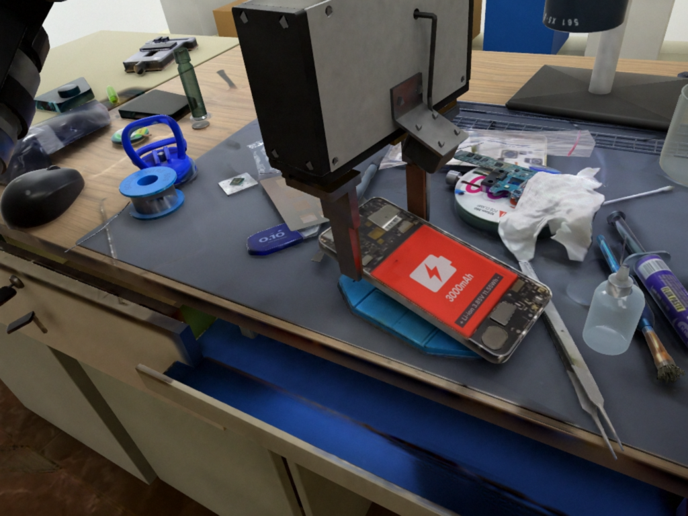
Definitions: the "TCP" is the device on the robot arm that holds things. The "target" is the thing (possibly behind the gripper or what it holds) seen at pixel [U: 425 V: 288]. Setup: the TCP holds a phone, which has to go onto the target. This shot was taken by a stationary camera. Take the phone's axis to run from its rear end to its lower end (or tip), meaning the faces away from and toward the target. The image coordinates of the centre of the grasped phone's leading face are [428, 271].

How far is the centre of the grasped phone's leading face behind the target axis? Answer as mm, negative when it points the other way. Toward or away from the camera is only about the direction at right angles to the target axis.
-3.9

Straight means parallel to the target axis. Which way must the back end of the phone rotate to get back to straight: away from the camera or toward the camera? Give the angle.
Away from the camera, 7°

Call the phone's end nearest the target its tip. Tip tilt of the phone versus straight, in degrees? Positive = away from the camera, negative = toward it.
+7°

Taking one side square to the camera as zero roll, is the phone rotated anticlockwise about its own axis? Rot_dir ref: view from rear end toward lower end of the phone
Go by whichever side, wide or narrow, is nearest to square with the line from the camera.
no
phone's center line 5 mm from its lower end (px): [429, 266]
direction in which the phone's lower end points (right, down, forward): [-0.02, 0.68, 0.73]
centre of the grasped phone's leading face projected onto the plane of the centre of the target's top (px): [428, 292]
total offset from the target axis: 4.5 mm
